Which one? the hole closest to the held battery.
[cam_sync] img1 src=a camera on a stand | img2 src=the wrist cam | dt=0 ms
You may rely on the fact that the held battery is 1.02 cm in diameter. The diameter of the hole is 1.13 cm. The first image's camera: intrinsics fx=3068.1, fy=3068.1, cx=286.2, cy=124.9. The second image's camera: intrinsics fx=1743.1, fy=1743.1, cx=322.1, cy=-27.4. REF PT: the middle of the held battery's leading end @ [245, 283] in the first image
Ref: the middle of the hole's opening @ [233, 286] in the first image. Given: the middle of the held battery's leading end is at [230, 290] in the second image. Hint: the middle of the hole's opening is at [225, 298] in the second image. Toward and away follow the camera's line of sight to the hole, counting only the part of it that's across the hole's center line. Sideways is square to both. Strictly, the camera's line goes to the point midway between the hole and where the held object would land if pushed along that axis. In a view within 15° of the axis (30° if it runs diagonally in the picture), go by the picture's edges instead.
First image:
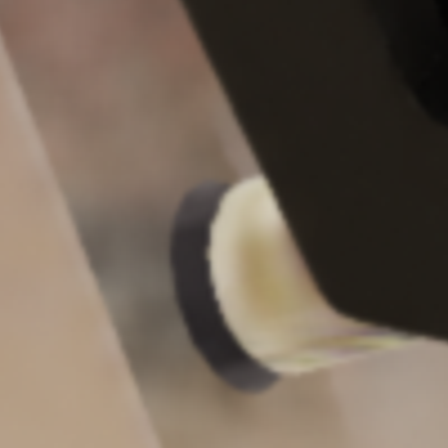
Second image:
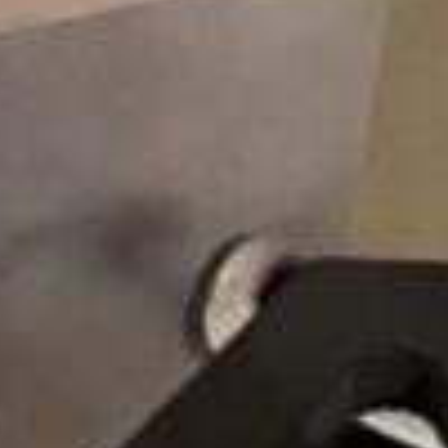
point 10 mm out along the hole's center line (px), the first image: [396, 241]
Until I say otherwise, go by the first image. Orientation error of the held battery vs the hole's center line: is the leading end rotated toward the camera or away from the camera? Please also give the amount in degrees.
away, 0.1°
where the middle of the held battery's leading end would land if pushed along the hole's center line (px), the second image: [227, 289]
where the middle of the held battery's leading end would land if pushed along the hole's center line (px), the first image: [241, 284]
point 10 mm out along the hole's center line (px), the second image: [325, 341]
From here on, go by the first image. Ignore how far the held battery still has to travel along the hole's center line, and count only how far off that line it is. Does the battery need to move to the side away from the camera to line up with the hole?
No
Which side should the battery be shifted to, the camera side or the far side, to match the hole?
The camera side, 0.8 mm.
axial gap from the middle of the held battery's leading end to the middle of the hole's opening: 0.0003 m
